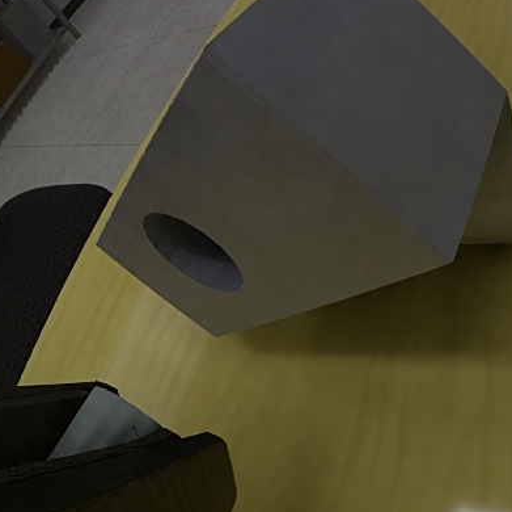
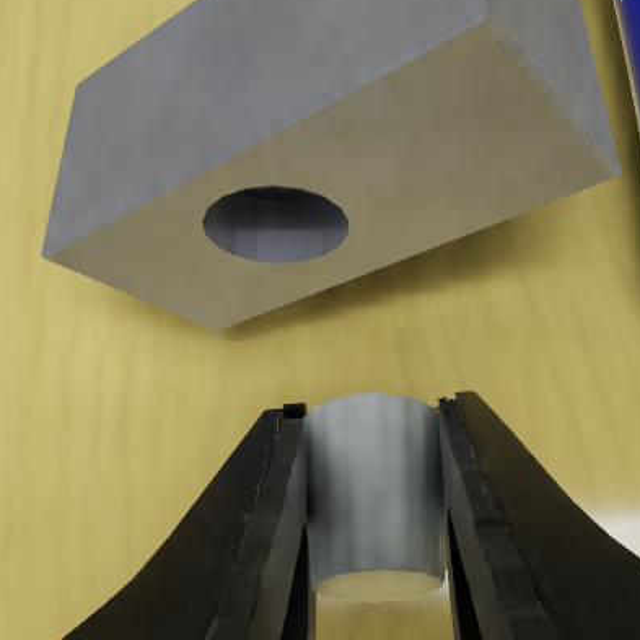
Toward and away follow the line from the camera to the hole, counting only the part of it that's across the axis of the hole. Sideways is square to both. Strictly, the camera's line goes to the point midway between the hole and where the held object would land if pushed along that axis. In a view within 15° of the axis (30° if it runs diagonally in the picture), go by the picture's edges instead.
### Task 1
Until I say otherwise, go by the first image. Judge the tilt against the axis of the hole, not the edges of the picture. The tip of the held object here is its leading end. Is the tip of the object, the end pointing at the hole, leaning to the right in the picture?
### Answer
Yes
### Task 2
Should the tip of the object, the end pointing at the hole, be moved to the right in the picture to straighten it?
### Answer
No
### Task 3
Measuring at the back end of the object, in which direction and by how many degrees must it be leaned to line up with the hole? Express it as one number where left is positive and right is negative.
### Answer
-4.3°
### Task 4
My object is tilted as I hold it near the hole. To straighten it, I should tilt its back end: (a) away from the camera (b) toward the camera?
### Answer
a
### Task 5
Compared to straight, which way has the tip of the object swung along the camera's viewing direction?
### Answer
Away from the camera
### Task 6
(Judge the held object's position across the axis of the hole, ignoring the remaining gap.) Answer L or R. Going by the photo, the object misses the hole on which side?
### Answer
R
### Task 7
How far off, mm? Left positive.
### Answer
-8 mm
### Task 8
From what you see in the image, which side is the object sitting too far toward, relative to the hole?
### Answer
The right
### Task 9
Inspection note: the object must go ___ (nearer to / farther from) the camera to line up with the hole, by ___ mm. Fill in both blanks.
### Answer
Farther from, 9 mm
